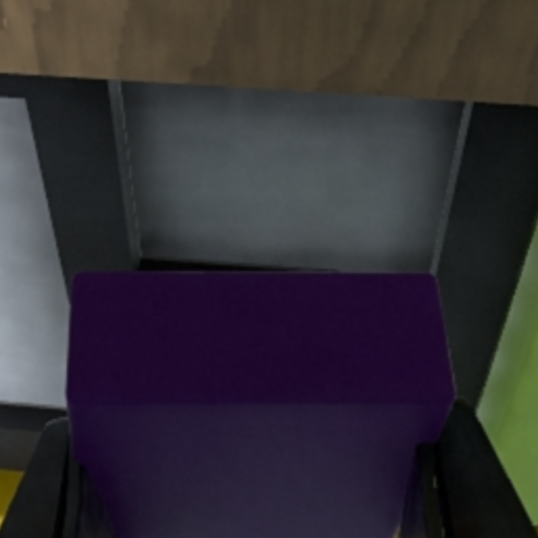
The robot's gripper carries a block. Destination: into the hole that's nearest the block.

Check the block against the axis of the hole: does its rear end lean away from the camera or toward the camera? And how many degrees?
away, 1 degree
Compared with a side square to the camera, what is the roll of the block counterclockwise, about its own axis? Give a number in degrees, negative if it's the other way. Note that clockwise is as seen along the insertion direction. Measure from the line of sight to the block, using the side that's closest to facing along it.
-5
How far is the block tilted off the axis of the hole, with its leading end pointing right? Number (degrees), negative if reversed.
-8
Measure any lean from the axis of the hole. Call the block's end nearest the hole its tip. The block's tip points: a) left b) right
a
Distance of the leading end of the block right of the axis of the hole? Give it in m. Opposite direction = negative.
-0.0018
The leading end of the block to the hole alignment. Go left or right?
right
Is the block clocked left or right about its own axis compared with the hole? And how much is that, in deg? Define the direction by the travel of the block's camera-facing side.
right, 4 degrees
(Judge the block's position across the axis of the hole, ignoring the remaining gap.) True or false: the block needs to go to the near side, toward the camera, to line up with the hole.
True
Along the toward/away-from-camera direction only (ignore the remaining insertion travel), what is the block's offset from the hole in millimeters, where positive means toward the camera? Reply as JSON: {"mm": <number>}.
{"mm": -2.0}
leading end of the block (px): (243, 363)
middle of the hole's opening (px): (283, 199)
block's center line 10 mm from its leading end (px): (248, 472)
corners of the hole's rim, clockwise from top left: (103, 65), (477, 87), (429, 309), (133, 285)
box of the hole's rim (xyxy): [103, 65, 477, 309]
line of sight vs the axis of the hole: 49 degrees
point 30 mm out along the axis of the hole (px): (249, 499)
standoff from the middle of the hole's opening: 0.0167 m
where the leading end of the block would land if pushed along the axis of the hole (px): (262, 211)
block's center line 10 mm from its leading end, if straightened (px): (230, 469)
